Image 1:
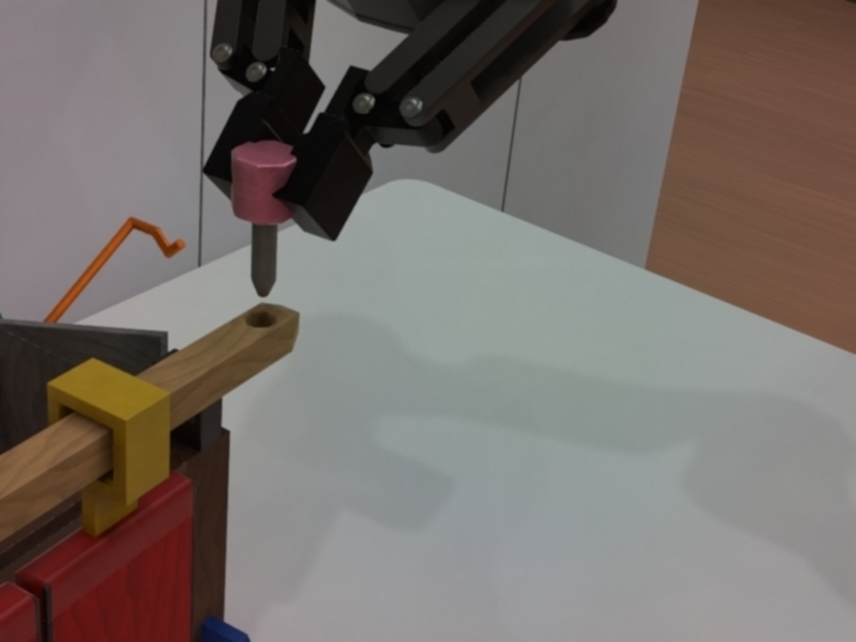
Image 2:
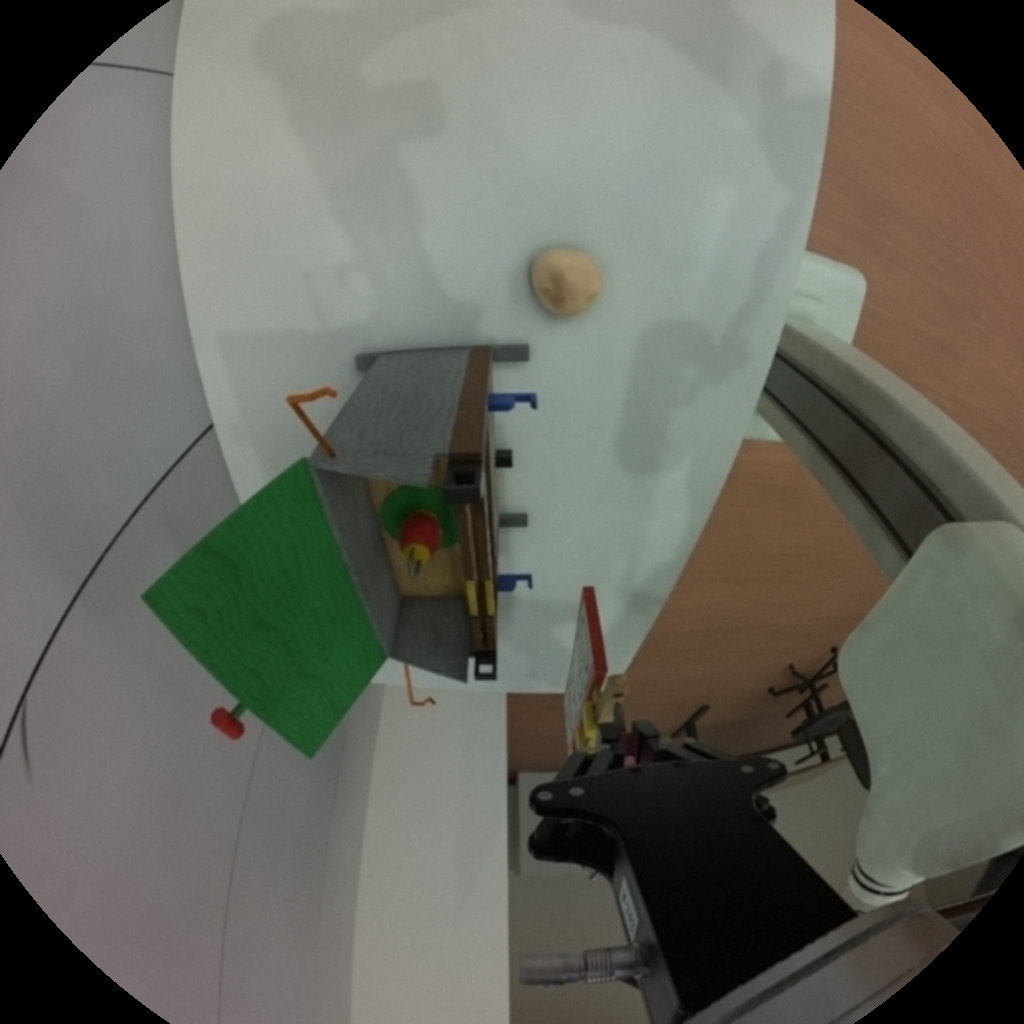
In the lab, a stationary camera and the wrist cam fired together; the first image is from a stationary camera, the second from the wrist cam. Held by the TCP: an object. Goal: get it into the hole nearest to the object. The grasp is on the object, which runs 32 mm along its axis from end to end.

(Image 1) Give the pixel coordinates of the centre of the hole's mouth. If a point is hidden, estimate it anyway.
(259, 320)
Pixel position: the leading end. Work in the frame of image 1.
(263, 295)
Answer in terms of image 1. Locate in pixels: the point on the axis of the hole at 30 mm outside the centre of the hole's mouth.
(265, 188)
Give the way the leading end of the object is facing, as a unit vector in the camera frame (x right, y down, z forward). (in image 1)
[-0.08, 0.87, 0.48]
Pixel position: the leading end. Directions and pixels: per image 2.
(617, 702)
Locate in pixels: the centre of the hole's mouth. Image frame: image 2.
(617, 695)
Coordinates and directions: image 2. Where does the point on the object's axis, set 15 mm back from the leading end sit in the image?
(620, 729)
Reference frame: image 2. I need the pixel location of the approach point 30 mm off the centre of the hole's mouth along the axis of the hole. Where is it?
(625, 750)
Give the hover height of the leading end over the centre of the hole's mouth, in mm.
4.5 mm
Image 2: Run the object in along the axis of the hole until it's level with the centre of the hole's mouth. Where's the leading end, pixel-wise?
(615, 694)
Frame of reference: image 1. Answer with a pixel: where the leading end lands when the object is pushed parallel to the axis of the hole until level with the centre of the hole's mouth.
(262, 314)
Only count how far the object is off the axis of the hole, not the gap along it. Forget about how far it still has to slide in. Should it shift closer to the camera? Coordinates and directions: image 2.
No
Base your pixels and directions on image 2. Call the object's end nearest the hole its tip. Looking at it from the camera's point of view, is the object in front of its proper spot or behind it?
front
